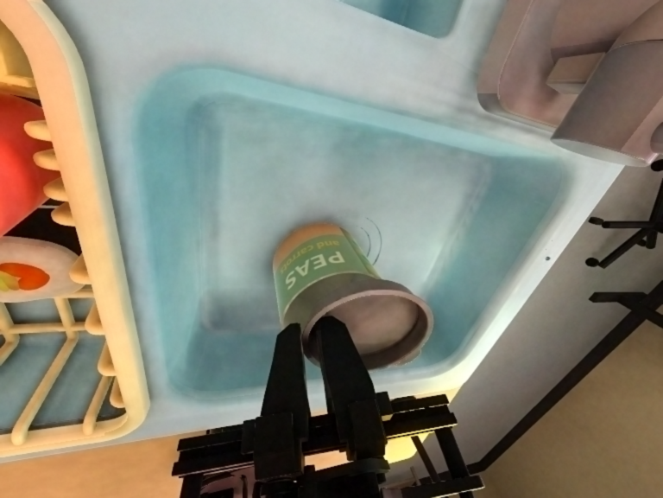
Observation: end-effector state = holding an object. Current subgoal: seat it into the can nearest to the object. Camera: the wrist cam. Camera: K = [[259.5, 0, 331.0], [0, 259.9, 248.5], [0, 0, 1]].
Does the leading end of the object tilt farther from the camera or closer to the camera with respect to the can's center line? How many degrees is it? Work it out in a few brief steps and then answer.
Leading end at (363, 321)
10 mm back along its center line: (368, 337)
If it were straight, that would be at (370, 336)
The difference has a component of 0.2 px farther from the camera
At about 1.22 px/mm, that's 0.2 / 1.22 = 0.2 mm
Its tail end leans asin(0.2 / 10) = 1° that way, so its leading end points closer to the camera
Answer: Closer, 1°
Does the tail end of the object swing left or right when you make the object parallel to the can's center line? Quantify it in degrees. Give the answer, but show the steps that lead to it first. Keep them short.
Leading end at (363, 321)
10 mm back along its center line: (368, 337)
If it were straight, that would be at (370, 336)
The difference has a component of 2.9 px left
At about 2.01 px/mm, that's 2.9 / 2.01 = 1.4 mm
Its tail end leans asin(1.4 / 10) = 8° that way, so its leading end points right
Answer: Right, 8°
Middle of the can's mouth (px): (338, 317)
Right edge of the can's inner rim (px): (389, 294)
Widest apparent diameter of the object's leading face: 113 px
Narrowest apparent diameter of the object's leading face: 71 px
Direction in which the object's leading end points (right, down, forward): [-0.13, -0.58, 0.80]
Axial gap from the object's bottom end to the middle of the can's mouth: 7.8 mm
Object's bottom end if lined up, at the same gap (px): (343, 328)
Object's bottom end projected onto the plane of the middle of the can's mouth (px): (358, 310)
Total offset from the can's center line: 11.5 mm
